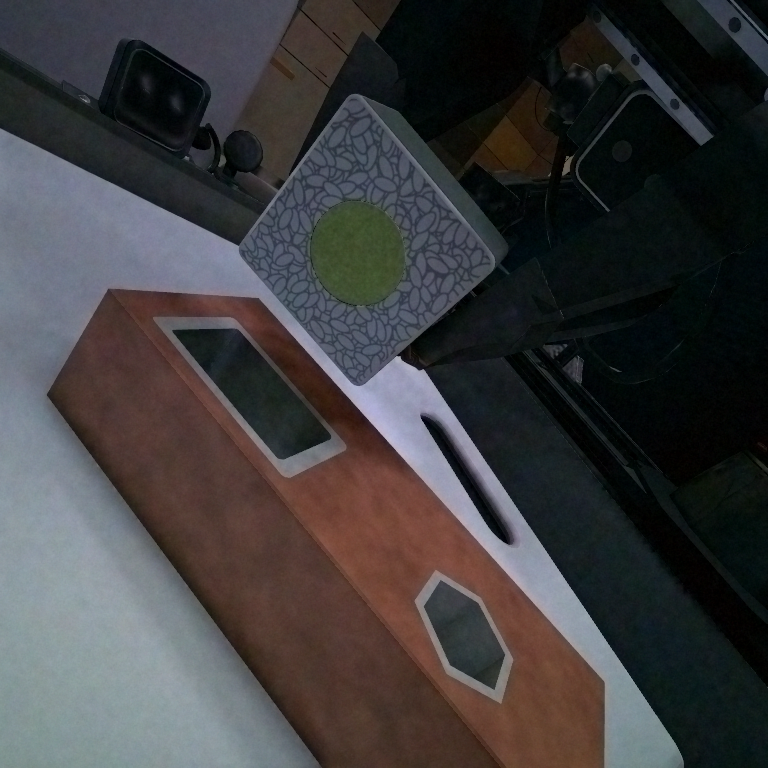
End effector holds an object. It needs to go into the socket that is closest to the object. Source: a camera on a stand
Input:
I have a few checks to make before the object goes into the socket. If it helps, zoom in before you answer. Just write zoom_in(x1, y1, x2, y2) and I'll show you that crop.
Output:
zoom_in(80, 110, 510, 540)
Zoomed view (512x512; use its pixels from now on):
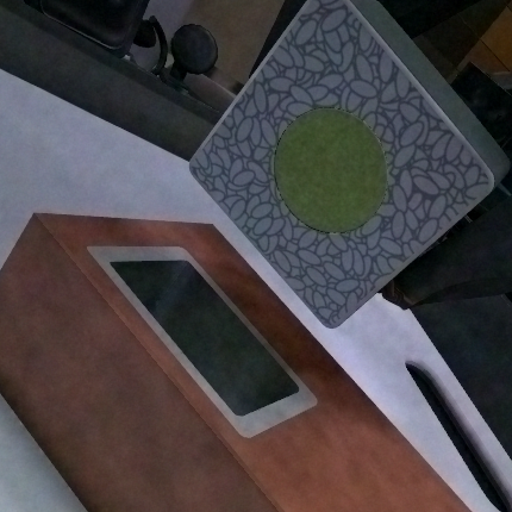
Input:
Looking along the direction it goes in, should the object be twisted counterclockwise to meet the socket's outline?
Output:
No.
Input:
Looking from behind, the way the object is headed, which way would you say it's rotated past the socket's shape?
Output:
Counterclockwise.
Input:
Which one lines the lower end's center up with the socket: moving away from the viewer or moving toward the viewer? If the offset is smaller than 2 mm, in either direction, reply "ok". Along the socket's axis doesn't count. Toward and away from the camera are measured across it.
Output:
ok
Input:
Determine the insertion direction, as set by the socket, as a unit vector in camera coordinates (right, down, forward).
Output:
[-0.63, 0.69, 0.36]
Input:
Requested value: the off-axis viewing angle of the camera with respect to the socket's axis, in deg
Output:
59.6°
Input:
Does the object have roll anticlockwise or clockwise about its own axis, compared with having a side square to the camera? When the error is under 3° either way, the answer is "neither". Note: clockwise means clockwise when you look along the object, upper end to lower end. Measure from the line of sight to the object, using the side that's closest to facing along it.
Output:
clockwise
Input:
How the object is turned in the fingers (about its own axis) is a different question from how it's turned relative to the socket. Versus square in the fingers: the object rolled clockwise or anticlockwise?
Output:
anticlockwise
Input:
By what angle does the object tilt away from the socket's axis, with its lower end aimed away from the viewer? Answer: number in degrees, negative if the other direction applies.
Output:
+7.9
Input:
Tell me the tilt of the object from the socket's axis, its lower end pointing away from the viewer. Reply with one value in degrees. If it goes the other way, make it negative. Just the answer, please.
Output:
+7.9
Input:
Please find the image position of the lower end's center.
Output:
(282, 238)
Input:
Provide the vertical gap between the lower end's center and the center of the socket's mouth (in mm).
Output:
24 mm
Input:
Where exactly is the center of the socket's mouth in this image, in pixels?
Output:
(210, 329)
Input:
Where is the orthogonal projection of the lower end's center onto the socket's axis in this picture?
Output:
(282, 238)
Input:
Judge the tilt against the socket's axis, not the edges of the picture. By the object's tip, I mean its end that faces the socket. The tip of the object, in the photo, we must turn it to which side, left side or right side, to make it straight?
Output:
right
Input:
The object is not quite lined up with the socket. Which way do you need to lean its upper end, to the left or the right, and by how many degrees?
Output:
To the left, 5.5°
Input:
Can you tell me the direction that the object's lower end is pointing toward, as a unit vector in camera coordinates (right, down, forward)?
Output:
[-0.68, 0.56, 0.46]
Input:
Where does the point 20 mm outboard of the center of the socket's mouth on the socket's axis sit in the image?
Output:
(269, 254)
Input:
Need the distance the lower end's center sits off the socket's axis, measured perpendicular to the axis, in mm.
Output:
0 mm
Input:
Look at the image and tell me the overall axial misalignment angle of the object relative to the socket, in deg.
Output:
9.6°
